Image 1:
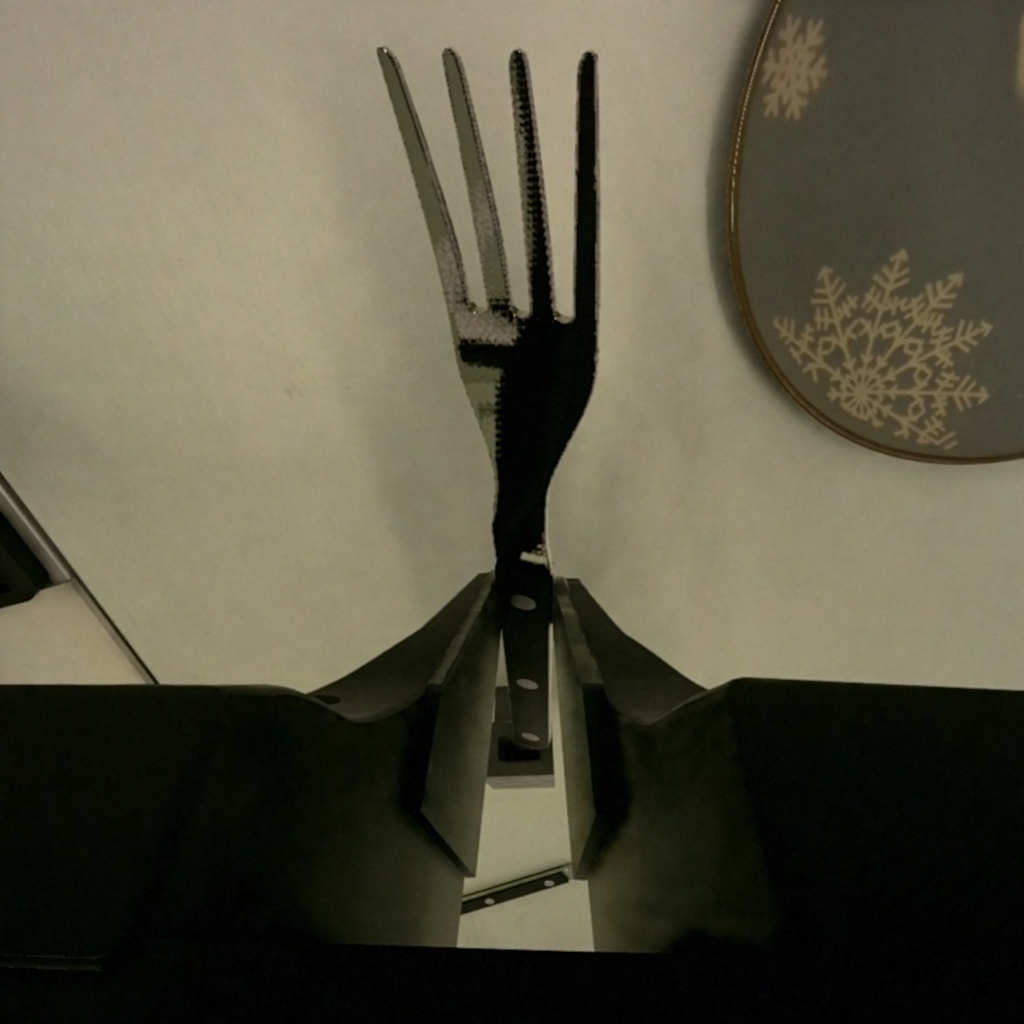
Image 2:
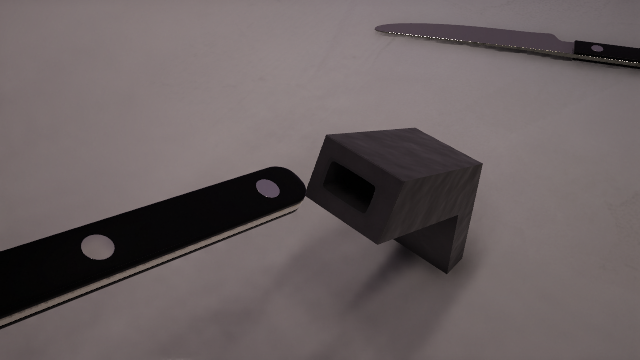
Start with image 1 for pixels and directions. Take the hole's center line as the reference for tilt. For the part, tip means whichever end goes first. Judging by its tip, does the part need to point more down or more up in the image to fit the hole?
up
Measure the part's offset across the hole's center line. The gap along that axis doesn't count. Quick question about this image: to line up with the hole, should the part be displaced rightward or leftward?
It should be displaced leftward.
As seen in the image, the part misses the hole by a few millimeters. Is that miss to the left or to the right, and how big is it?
To the right, 6.1 mm
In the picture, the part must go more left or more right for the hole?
More left
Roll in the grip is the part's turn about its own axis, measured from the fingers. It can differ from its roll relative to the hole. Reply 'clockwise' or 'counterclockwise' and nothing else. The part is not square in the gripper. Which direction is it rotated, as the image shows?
clockwise
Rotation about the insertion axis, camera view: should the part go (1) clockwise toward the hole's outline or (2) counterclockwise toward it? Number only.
2
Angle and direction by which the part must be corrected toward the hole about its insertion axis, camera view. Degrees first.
15° counterclockwise
